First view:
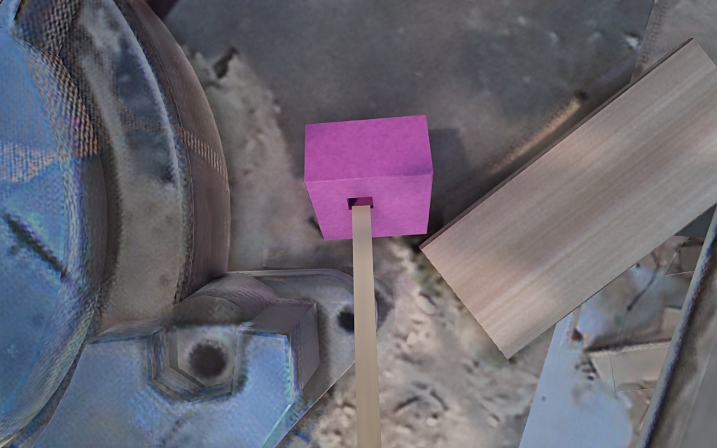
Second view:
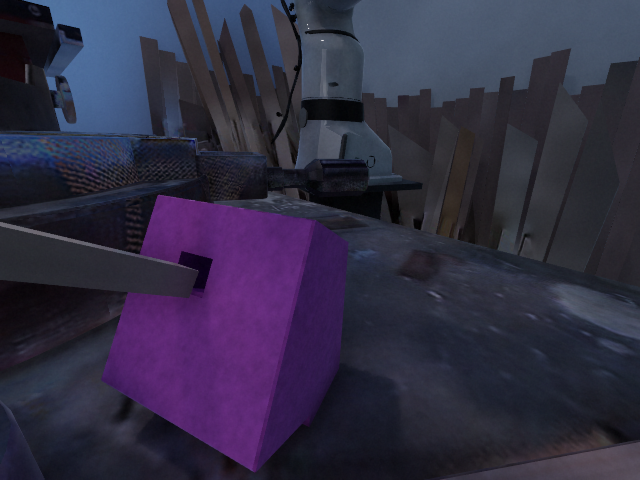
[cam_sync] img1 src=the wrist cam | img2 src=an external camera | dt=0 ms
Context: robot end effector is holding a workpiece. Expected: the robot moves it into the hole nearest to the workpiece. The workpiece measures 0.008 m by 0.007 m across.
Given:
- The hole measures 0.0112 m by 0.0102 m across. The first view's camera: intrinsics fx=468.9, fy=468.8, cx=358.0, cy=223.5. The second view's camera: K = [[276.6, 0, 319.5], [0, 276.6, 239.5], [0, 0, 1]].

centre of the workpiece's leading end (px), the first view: [361, 210]
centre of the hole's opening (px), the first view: [360, 203]
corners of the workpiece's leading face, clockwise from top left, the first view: [351, 206], [370, 205], [370, 214], [352, 214]
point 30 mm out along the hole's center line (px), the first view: [362, 266]
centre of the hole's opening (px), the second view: [191, 273]
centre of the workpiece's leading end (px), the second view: [182, 280]
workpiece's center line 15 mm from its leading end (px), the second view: [126, 270]
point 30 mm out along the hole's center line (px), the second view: [50, 260]
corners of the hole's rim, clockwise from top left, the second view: [181, 250], [212, 259], [202, 298], [170, 287]
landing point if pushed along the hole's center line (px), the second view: [190, 280]
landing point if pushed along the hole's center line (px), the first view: [361, 205]

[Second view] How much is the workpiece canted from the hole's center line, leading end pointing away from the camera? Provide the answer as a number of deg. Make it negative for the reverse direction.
1

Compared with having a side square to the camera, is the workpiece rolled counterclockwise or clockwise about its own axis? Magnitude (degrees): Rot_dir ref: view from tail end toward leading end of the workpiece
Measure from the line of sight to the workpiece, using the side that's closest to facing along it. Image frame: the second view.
8 degrees clockwise

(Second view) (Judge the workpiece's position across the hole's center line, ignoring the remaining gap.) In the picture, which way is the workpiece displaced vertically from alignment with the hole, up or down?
Down

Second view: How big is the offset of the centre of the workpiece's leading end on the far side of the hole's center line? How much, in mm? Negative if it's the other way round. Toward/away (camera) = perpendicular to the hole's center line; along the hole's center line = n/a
0

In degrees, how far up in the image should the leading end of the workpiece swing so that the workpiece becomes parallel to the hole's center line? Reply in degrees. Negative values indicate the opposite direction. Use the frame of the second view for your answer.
5

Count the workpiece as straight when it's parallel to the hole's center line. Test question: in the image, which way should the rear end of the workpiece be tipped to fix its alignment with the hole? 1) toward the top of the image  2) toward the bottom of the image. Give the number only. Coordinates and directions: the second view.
2
